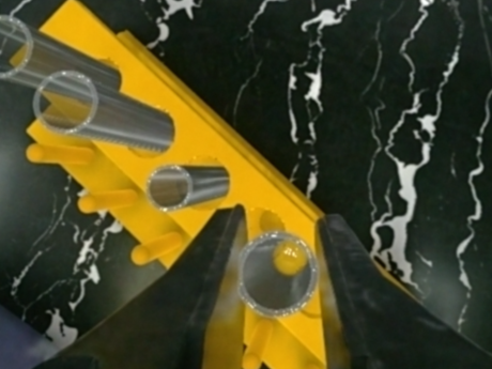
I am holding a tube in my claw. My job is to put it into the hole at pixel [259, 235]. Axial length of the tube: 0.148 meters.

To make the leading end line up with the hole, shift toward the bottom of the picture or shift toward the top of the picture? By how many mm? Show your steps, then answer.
Leading end at [290, 256], hole at [259, 235]
Gap along the axis ≈ 14.5 mm
Pushed straight in, it lands at [292, 252]
Its miss has a component of 16.7 px toward the bottom of the picture
Scale that way ≈ 2.49 px/mm
Offset = 16.7 / 2.49 = 6.7 mm
Answer: 6.7 mm up
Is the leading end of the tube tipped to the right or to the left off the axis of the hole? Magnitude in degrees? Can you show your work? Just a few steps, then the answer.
Leading end at [290, 256]
50 mm back along its center line: [288, 260]
If it were straight, that would be at [283, 275]
The difference has a component of 4.9 px to the right
At about 3.13 px/mm, that's 4.9 / 3.13 = 1.6 mm
Its rear end leans asin(1.6 / 50) = 2° that way, so its leading end points to the left
Answer: 2° left
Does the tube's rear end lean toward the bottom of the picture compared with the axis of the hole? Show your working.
Leading end at [290, 256]
50 mm back along its center line: [288, 260]
If it were straight, that would be at [283, 275]
The difference has a component of 15.7 px toward the top of the picture
At about 3.22 px/mm, that's 15.7 / 3.22 = 4.9 mm
Its rear end leans asin(4.9 / 50) = 6° that way, so its leading end points toward the bottom of the picture
Answer: no
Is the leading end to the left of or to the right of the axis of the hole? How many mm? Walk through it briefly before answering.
Leading end at [290, 256], hole at [259, 235]
Gap along the axis ≈ 14.5 mm
Pushed straight in, it lands at [292, 252]
Its miss has a component of 33.1 px to the right
Scale that way ≈ 2.43 px/mm
Offset = 33.1 / 2.43 = 13.6 mm
Answer: 13.6 mm right
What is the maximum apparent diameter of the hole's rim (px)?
55
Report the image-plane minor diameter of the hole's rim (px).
53
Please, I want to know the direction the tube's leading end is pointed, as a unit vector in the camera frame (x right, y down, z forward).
[0.00, 0.23, 0.97]
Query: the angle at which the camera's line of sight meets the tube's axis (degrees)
2
